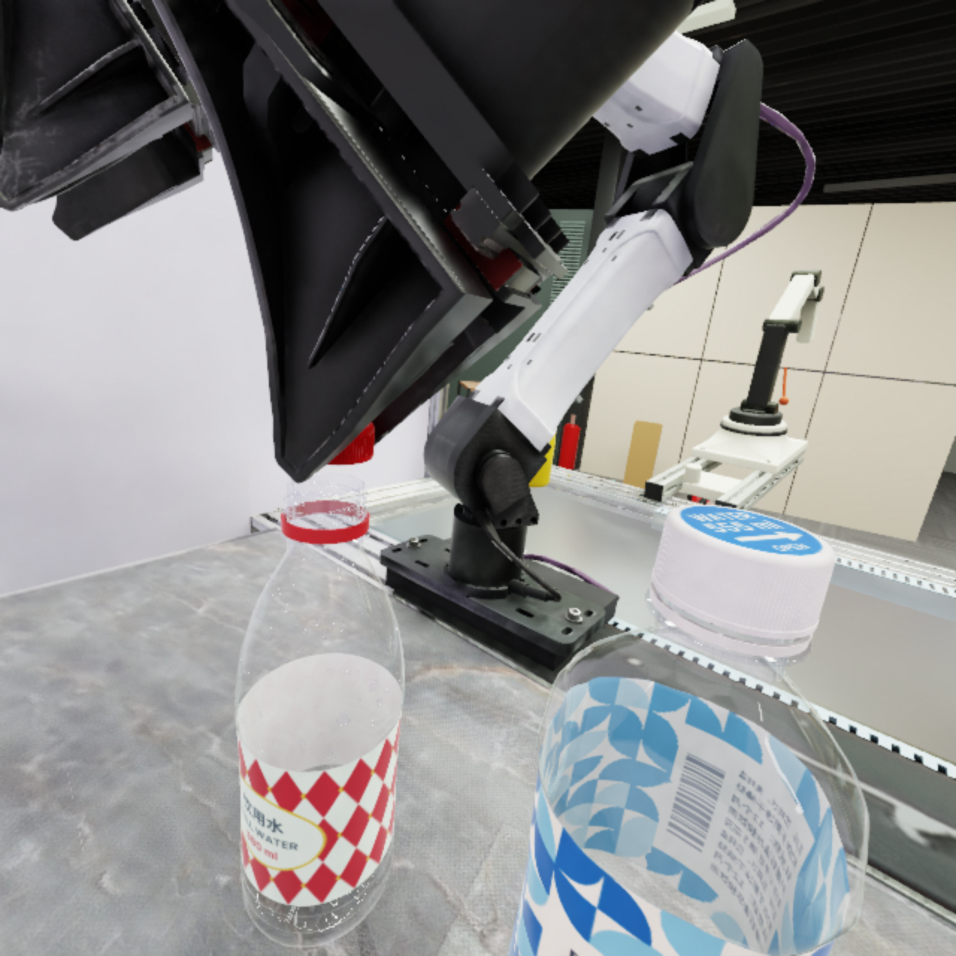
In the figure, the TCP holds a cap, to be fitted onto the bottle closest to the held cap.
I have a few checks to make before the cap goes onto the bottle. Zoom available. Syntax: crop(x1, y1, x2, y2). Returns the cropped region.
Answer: crop(250, 390, 400, 540)
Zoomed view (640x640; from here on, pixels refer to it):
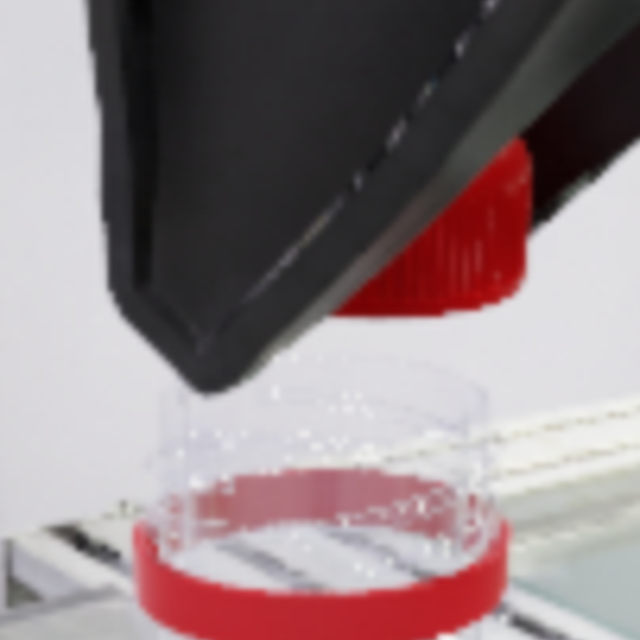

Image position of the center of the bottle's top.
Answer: (328, 395)

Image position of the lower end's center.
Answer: (343, 262)

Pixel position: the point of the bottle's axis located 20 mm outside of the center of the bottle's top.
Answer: (333, 137)

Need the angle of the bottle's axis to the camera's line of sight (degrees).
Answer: 73 degrees

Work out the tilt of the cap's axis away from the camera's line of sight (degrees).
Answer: 73 degrees

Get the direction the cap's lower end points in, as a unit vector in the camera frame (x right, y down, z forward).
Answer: [-0.15, 0.94, 0.31]

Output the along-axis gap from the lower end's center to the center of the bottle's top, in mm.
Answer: 8.4 mm

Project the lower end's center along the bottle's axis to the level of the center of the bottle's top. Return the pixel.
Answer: (341, 363)

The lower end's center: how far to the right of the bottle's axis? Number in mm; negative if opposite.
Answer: 0.9

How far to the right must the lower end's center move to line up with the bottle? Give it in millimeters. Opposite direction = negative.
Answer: -0.9

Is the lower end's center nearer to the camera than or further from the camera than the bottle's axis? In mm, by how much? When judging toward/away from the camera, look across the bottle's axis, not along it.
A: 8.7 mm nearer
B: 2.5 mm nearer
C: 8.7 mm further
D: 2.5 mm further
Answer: C

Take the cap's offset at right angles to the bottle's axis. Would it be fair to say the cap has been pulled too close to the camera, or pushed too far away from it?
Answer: pushed

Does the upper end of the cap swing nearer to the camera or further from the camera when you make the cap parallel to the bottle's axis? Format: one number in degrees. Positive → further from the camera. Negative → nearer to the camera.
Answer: 3

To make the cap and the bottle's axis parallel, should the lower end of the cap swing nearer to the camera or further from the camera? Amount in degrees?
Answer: nearer, 3 degrees

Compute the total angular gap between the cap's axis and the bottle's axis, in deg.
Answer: 4 degrees
